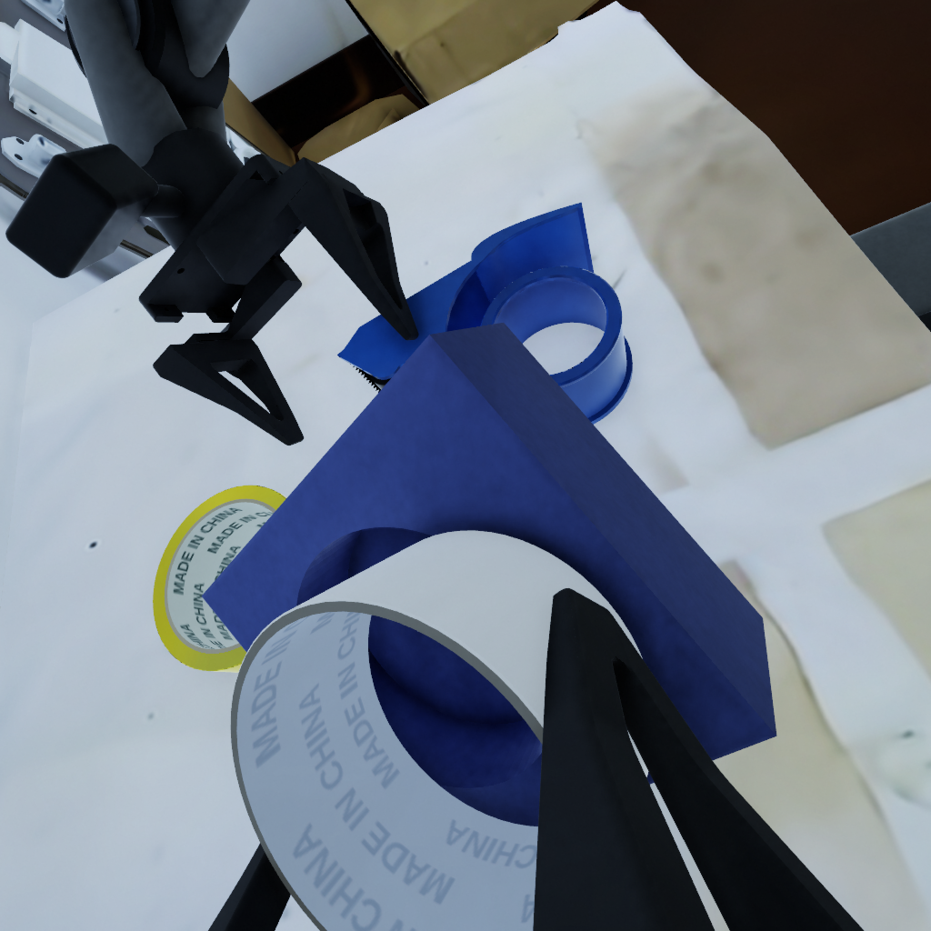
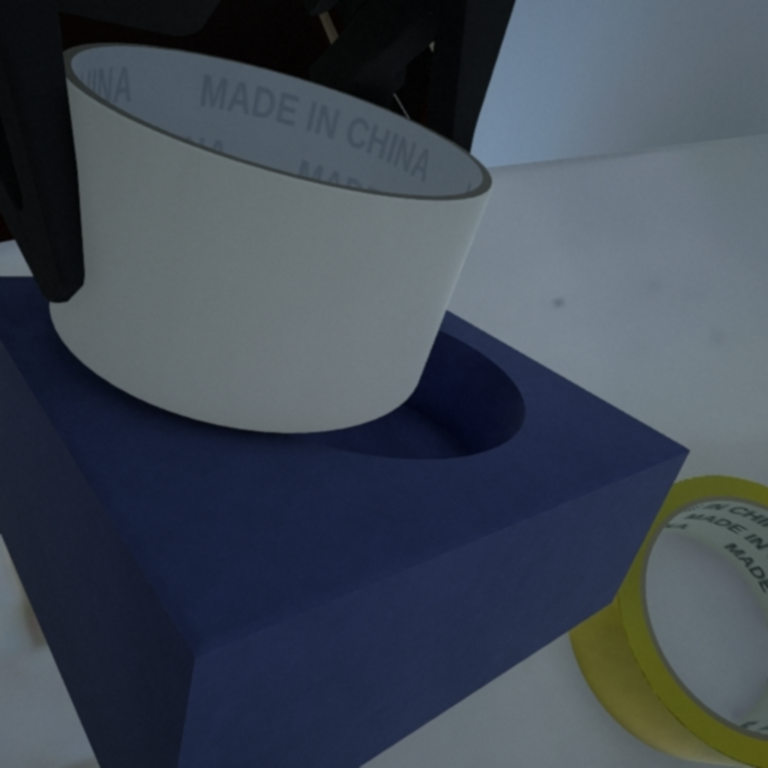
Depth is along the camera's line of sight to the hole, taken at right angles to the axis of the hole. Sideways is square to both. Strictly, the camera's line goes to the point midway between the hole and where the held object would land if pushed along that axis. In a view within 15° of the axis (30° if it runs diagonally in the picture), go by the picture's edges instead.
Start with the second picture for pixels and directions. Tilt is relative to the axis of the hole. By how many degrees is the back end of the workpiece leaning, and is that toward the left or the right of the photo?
3°, toward the right.
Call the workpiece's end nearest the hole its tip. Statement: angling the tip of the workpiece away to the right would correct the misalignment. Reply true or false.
true
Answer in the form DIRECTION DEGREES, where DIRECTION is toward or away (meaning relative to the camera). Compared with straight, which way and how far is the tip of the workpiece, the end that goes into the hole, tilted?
away 7
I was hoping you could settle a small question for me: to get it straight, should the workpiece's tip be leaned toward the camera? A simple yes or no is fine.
Yes
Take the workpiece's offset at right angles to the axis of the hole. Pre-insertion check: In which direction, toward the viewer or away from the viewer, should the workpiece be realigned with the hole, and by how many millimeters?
Away from the viewer, 2.3 mm
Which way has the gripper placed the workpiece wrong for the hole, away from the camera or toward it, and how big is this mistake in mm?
Toward the camera, 2.3 mm.
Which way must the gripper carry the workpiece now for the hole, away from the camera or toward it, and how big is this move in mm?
Away from the camera, 2.3 mm.
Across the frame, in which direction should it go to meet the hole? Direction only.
right
